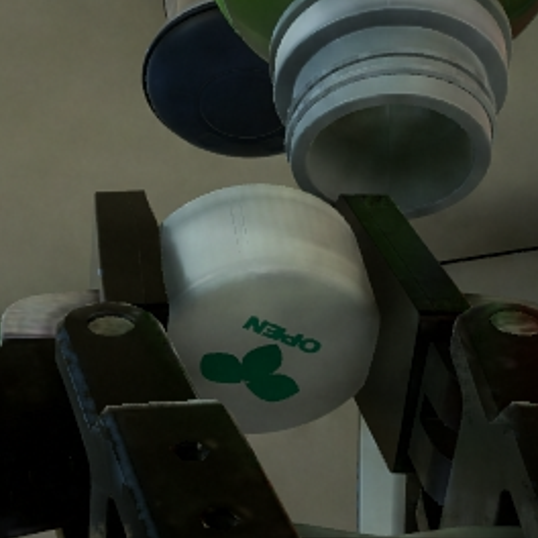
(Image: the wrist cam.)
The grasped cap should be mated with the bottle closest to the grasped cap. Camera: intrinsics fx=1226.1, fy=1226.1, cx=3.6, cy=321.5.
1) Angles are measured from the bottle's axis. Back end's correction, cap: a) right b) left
b
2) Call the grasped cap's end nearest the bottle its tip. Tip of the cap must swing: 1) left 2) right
2
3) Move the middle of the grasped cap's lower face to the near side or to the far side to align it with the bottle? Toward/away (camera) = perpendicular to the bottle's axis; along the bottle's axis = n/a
near side
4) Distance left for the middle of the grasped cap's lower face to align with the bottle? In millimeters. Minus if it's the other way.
-18.0
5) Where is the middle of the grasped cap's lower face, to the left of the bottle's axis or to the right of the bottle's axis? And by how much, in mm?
18.0 mm left
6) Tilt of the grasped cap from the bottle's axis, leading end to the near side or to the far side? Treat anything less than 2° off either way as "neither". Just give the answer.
far side
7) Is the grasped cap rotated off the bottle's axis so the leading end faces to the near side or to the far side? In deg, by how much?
13° to the far side
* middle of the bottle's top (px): (388, 162)
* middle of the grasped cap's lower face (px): (244, 270)
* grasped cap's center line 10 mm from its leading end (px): (255, 319)
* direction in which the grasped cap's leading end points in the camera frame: [0.01, -0.67, 0.74]
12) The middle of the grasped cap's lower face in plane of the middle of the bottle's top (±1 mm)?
no
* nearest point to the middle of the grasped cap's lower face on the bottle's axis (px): (389, 237)
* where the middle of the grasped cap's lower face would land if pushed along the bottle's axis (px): (250, 198)
